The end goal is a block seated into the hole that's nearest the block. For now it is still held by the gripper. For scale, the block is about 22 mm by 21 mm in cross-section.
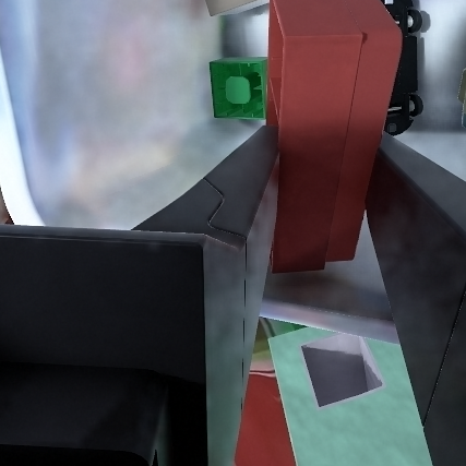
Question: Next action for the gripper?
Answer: Swing the block's back end 11.4° left and 10.5° away from the camera, pivoting on its leading end. Turn it 5.8° counterclockwise, as seen from its back end. Move the block 3 mm right and 7 mm away from the camera. Then guide it straight in.

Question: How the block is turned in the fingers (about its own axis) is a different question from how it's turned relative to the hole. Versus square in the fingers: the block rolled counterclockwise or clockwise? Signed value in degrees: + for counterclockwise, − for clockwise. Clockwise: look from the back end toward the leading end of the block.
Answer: 7.9

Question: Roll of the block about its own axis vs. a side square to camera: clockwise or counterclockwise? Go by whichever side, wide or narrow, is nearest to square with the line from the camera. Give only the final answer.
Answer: Counterclockwise
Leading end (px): (305, 236)
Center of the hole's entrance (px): (340, 365)
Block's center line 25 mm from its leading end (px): (313, 169)
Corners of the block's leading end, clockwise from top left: (262, 207), (334, 203), (353, 268), (271, 274)
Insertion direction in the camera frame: [0.19, 0.87, 0.46]
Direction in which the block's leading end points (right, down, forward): [-0.02, 0.79, 0.61]
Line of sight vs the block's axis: 38.6°
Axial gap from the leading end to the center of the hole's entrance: 67 mm
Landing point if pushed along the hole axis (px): (334, 385)
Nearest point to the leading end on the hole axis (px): (313, 217)
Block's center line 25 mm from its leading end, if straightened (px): (290, 159)
